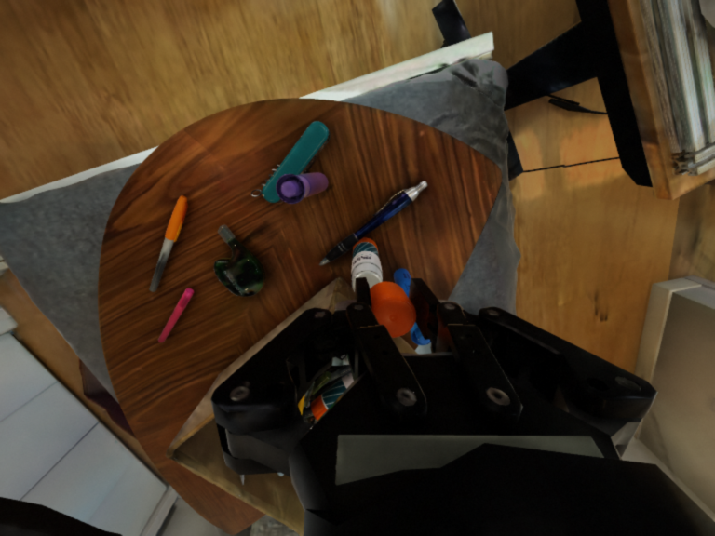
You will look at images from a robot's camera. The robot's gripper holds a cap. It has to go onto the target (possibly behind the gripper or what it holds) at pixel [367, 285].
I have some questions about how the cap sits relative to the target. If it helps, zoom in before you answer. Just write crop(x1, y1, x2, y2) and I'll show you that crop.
crop(330, 210, 440, 320)
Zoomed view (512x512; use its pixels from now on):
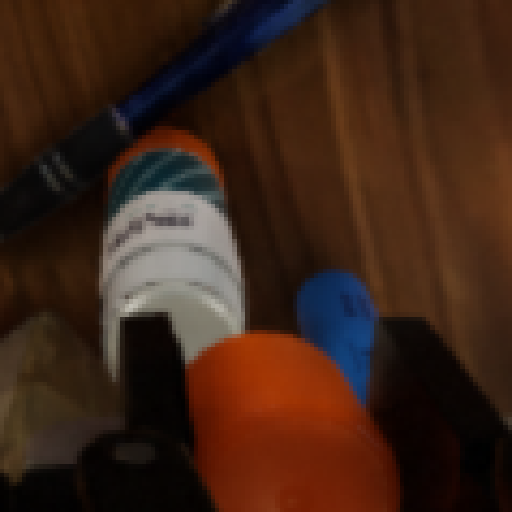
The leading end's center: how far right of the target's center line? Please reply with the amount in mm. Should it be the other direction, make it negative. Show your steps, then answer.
Leading end at [259, 420], target at [176, 352]
Gap along the axis ≈ 29.2 mm
Pushed straight on, it lands at [245, 337]
Its miss has a component of 70.0 px right
Scale that way ≈ 5.97 px/mm
Offset = 70.0 / 5.97 = 11.7 mm
Answer: 11.7
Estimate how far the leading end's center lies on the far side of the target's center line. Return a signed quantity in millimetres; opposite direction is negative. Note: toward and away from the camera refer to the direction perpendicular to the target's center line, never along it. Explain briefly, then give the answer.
Leading end at [259, 420], target at [176, 352]
Gap along the axis ≈ 29.2 mm
Pushed straight on, it lands at [245, 337]
Its miss has a component of 8.4 px towards the camera
Scale that way ≈ 5.47 px/mm
Offset = 8.4 / 5.47 = 1.5 mm
Answer: -1.5
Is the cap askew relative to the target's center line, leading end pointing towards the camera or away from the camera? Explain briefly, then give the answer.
If it were straight, the cap would be seen about 28° from end-on
It's seen about 25° from end-on
Its back end leans 28 - 25 = 3° towards the camera, so its leading end points away from the camera
Answer: away
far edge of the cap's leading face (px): [268, 507]
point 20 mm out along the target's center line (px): [178, 408]
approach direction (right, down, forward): [0.02, -0.36, 0.93]
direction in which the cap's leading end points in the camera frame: [-0.05, -0.28, 0.96]
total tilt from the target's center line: 6°
